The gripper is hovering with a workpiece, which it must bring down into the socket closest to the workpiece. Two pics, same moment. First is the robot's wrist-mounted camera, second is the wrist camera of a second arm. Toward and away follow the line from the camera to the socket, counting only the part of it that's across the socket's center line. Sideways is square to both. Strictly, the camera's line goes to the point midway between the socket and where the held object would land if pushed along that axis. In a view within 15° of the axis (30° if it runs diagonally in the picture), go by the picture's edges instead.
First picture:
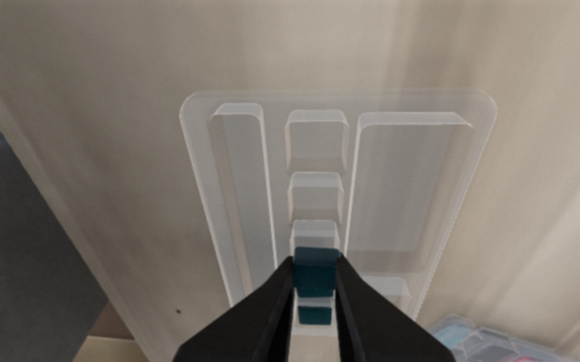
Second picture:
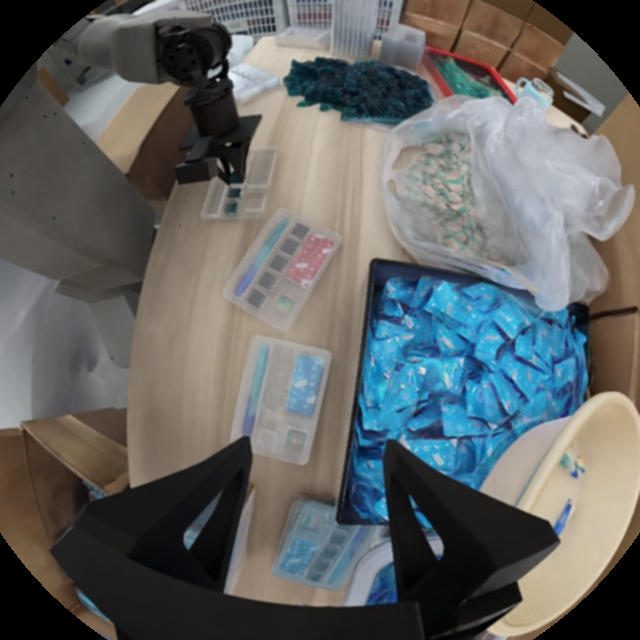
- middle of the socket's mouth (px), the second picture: [238, 178]
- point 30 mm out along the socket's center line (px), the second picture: [232, 166]
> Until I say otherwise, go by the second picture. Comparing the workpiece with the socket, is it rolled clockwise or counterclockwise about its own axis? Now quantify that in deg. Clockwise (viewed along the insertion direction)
clockwise, 4°
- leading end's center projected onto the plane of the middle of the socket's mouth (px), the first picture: [315, 257]
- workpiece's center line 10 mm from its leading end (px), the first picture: [315, 278]
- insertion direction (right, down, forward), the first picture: [0.06, -0.59, 0.80]
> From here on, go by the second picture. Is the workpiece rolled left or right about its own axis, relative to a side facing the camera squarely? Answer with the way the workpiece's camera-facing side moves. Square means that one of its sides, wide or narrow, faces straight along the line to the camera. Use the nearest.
left
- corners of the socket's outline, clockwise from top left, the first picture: [289, 236], [340, 237], [337, 270], [291, 269]
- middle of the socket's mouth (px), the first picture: [314, 254]
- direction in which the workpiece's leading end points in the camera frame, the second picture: [0.01, 0.11, 0.99]
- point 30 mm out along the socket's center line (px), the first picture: [314, 316]
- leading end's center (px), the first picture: [315, 259]
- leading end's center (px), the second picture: [237, 179]
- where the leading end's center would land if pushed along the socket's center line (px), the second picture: [238, 179]
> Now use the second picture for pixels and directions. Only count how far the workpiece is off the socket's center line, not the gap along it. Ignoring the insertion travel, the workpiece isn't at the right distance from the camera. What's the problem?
It's too close to the camera.
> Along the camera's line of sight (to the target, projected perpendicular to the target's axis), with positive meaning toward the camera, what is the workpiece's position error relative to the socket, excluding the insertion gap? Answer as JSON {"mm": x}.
{"mm": 2.0}
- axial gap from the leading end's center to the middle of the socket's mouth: 0.12 cm
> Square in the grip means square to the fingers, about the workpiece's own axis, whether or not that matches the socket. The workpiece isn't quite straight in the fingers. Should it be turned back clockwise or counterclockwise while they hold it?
It should be turned back counterclockwise, 6 degrees.
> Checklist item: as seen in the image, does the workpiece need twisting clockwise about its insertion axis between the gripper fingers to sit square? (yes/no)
No
